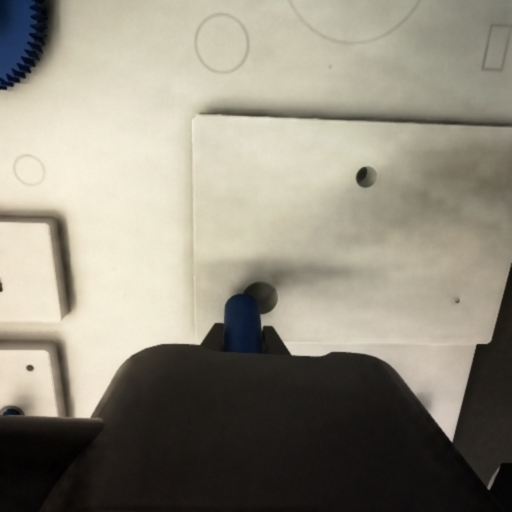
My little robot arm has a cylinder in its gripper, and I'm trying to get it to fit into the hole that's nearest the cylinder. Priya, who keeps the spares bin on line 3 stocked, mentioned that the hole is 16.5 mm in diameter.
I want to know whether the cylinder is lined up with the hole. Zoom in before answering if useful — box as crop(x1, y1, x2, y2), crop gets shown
crop(180, 270, 300, 390)
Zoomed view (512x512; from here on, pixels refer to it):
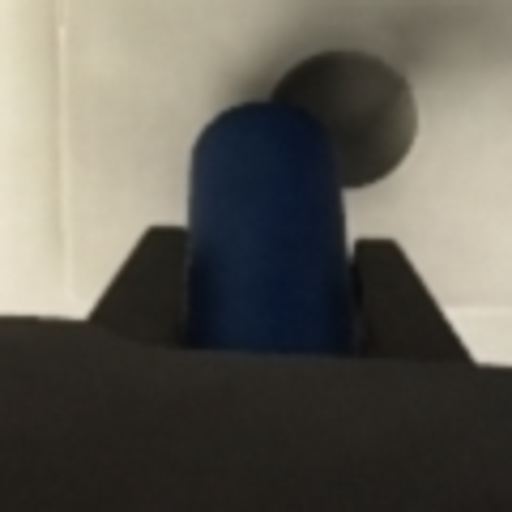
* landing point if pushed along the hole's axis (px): [264, 150]
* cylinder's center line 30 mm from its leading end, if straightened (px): [269, 307]
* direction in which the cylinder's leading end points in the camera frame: [-0.04, -0.43, 0.90]
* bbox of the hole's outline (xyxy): [266, 51, 417, 189]
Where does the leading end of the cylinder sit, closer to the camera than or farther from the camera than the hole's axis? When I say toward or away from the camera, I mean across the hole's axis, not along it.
farther
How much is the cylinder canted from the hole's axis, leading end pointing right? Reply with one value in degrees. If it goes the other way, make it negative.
1
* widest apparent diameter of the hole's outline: 151 px
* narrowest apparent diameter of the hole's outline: 136 px
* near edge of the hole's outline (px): [337, 51]
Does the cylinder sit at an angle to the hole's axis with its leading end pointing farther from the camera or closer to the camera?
closer
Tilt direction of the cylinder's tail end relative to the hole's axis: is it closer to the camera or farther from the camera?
farther
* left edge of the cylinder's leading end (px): [190, 169]
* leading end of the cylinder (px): [264, 163]
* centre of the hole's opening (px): [342, 121]
